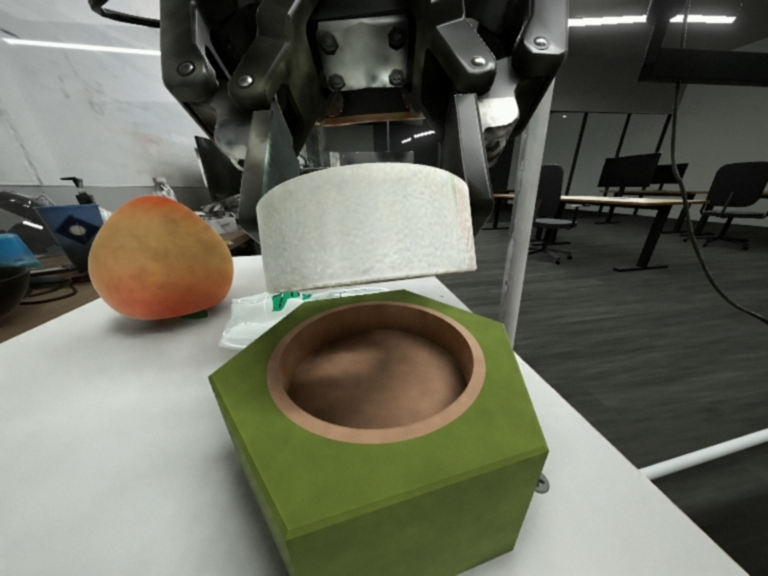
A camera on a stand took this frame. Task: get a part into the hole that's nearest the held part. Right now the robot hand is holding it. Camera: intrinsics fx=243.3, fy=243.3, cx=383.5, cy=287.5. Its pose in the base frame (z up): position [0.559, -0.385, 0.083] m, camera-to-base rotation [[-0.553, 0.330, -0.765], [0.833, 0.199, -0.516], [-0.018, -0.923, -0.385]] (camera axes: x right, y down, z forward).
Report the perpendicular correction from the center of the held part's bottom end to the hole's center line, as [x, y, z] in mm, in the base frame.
[0.0, 0.4, 0.0]

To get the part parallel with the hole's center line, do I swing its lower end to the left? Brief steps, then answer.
Lower end at (373, 282)
20 mm back along its center line: (365, 211)
If it were straight, that would be at (370, 207)
The difference has a component of 5.8 px to the left
At about 3.8 px/mm, that's 5.8 / 3.8 = 1.5 mm
Its tail end leans asin(1.5 / 20) = 4° that way, so its lower end points to the right
Answer: yes

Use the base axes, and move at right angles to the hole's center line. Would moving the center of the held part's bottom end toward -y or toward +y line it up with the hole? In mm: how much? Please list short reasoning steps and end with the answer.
Move to the right ≈ 0.4 mm, along [-0.59, 0.80, 0.00]
Move away from the viewer ≈ -0.3 mm, along [-0.80, -0.59, 0.00]
y: 0.4 × 0.8 + -0.3 × -0.59 = 0.5 mm
Answer: 0.5 mm +y

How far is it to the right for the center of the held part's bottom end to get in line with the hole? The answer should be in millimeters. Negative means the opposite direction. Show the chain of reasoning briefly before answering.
Lower end at (373, 282), hole at (377, 345)
Gap along the axis ≈ 20.9 mm
Pushed straight in, it lands at (375, 344)
Its miss has a component of 1.2 px to the left
Scale that way ≈ 3.2 px/mm
Offset = 1.2 / 3.2 = 0.4 mm
Answer: 0.4

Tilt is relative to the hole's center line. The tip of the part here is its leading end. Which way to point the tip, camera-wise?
Away from the camera.

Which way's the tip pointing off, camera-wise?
Toward the camera.
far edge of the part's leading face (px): (375, 283)
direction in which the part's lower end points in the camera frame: [0.11, 0.99, 0.02]
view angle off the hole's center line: 54°
